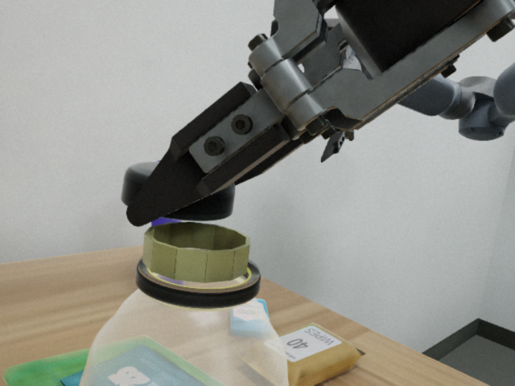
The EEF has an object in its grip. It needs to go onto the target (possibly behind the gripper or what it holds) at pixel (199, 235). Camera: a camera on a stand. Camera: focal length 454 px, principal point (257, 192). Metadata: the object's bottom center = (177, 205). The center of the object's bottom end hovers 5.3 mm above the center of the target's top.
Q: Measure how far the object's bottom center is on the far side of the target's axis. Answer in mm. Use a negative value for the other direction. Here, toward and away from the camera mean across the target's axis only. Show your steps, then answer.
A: Bottom at (177, 205), target at (199, 235)
Gap along the axis ≈ 5.3 mm
Pushed straight on, it lands at (176, 219)
Its miss has a component of 14.1 px to the far side
Scale that way ≈ 0.72 px/mm
Offset = 14.1 / 0.72 = 19.6 mm
=> 19.6
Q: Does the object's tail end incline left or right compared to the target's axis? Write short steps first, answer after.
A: Bottom at (177, 205)
10 mm back along its center line: (181, 179)
If it were straight, that would be at (180, 178)
The difference has a component of 1.2 px right
At about 2.76 px/mm, that's 1.2 / 2.76 = 0.4 mm
Its tail end leans asin(0.4 / 10) = 2° that way, so its bottom points left
=> Right
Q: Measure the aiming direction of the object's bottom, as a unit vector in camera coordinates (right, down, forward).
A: [-0.16, 0.97, 0.18]
